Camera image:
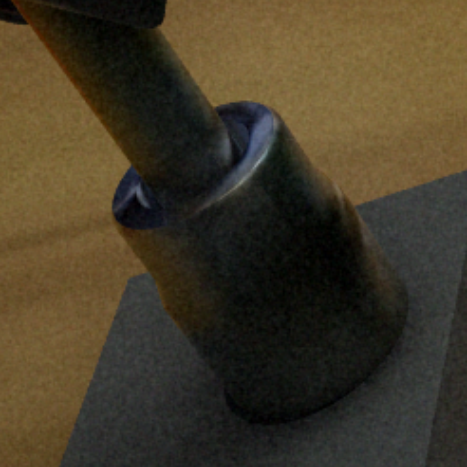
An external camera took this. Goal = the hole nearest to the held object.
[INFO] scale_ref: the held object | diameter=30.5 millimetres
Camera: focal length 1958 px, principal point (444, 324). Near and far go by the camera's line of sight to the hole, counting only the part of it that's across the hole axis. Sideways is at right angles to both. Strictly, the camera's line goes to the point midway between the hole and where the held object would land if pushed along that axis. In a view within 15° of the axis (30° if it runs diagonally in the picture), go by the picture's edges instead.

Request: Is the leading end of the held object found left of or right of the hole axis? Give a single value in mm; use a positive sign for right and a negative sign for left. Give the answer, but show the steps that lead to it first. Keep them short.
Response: Leading end at (320, 342), hole at (314, 343)
Gap along the axis ≈ 0.6 mm
Pushed straight in, it lands at (322, 345)
Its miss has a component of 6.0 px right
Scale that way ≈ 6.73 px/mm
Offset = 6.0 / 6.73 = 0.9 mm
So: 0.9
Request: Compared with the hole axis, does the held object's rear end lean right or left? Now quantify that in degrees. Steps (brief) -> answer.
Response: Leading end at (320, 342)
50 mm back along its center line: (137, 87)
If it were straight, that would be at (133, 91)
The difference has a component of 5.8 px right
At about 7.48 px/mm, that's 5.8 / 7.48 = 0.8 mm
Its rear end leans asin(0.8 / 50) = 1° that way, so its leading end points left
So: Right, 1°
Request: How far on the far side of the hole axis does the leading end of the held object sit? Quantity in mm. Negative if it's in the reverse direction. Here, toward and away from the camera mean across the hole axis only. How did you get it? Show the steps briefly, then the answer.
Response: Leading end at (320, 342), hole at (314, 343)
Gap along the axis ≈ 0.6 mm
Pushed straight in, it lands at (322, 345)
Its miss has a component of 5.9 px toward the camera
Scale that way ≈ 3.69 px/mm
Offset = 5.9 / 3.69 = 1.6 mm
So: -1.6
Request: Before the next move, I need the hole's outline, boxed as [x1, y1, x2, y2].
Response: [224, 267, 406, 424]
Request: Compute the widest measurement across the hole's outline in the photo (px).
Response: 211 px
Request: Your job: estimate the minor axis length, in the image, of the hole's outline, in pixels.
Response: 116 px
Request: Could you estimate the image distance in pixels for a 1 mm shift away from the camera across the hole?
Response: 3.7
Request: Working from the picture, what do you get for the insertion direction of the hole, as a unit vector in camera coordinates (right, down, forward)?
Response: [0.46, 0.68, 0.57]
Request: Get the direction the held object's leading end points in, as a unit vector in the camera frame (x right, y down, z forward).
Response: [0.46, 0.69, 0.56]
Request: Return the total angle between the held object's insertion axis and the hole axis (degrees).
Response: 1°
